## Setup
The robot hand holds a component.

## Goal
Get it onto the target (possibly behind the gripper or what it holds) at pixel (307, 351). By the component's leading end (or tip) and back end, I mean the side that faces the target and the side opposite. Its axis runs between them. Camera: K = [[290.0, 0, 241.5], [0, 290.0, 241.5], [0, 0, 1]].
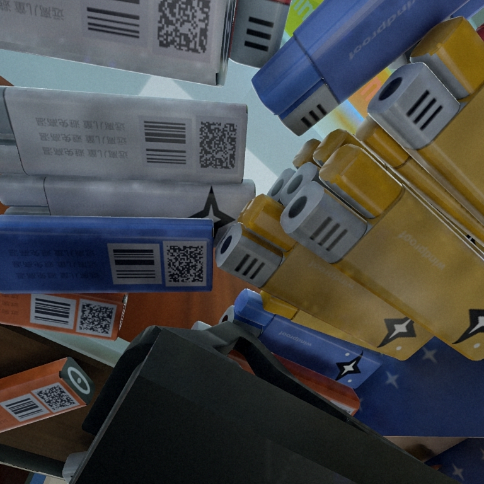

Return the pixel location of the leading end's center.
(265, 373)

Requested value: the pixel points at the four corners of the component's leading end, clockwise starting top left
(197, 317), (349, 385), (321, 420), (170, 361)

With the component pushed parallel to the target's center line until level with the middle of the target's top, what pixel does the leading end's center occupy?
(263, 364)

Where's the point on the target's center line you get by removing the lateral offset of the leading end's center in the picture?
(311, 360)

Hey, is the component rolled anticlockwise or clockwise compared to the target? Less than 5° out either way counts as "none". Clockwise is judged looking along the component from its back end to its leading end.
none

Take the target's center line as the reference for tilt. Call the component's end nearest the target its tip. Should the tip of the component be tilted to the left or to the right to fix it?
The tip should be tilted to the right.

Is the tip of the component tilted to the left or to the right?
The tip is tilted to the left.

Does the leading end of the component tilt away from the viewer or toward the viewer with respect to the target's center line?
Away

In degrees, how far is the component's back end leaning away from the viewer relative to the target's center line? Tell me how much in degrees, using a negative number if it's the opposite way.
-9
